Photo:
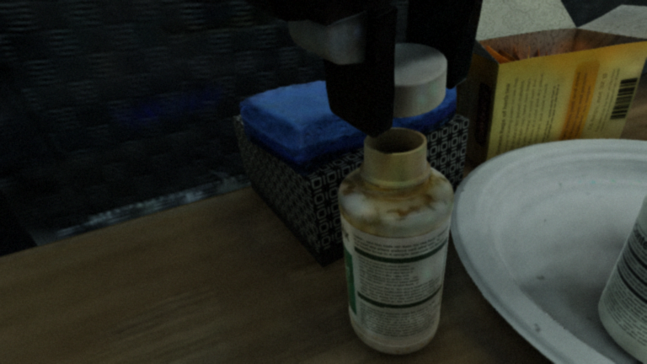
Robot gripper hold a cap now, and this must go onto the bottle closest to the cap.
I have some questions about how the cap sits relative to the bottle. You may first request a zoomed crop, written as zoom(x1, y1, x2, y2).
zoom(320, 50, 480, 210)
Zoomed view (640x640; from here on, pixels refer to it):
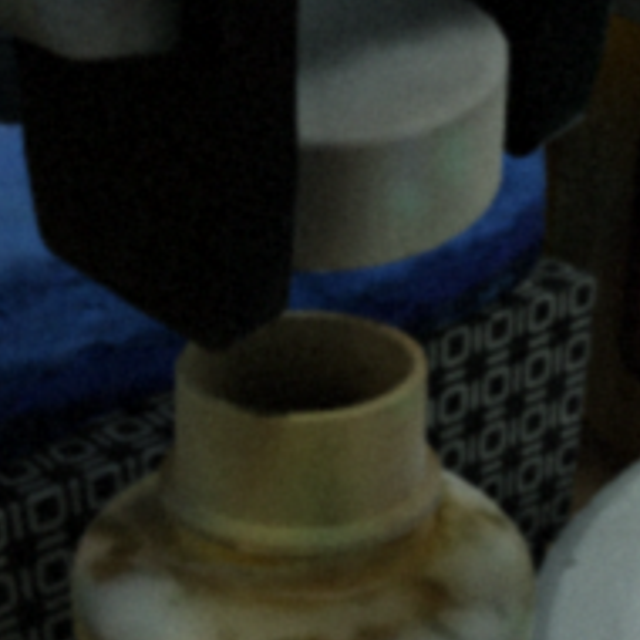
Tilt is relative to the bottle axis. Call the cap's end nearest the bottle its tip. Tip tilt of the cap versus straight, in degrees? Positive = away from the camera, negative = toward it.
+13.0°
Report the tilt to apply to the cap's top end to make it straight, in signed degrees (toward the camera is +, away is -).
-13.0°
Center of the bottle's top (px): [298, 360]
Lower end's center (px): [324, 175]
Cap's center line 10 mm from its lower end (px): [325, 61]
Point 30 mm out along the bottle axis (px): [301, 1]
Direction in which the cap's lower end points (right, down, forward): [0.13, 0.71, 0.70]
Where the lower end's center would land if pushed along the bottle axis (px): [321, 354]
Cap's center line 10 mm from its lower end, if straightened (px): [325, 50]
